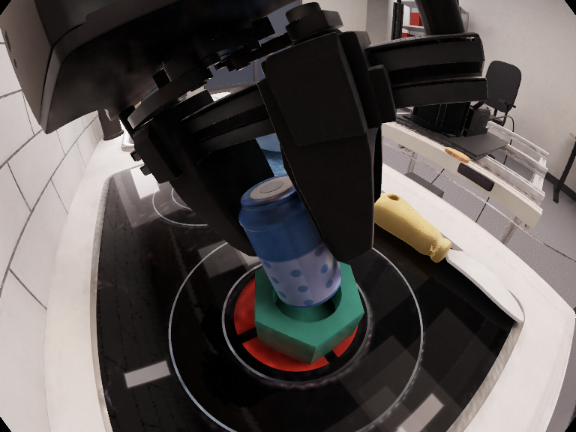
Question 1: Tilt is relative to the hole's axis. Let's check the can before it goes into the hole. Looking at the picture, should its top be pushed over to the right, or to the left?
Right
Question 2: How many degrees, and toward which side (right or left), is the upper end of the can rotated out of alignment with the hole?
20° to the left
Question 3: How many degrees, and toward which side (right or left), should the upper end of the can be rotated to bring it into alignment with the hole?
20° to the right
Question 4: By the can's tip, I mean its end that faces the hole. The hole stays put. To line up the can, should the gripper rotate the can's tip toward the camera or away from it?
Rotate the tip 7° away from the camera.
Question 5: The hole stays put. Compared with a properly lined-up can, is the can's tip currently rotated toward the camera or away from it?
The tip is rotated 7° toward the camera.
